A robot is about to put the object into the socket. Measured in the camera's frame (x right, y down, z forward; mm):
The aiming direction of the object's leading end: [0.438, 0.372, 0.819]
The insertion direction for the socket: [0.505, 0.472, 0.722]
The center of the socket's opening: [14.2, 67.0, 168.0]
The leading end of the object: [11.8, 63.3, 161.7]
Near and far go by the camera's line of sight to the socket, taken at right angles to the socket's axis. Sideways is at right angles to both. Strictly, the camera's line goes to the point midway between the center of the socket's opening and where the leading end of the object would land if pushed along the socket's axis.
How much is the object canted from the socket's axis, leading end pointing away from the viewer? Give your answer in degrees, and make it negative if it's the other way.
7

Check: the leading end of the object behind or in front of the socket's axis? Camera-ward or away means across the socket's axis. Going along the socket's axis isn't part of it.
In front

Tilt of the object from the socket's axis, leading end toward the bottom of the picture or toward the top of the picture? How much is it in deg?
5 degrees up
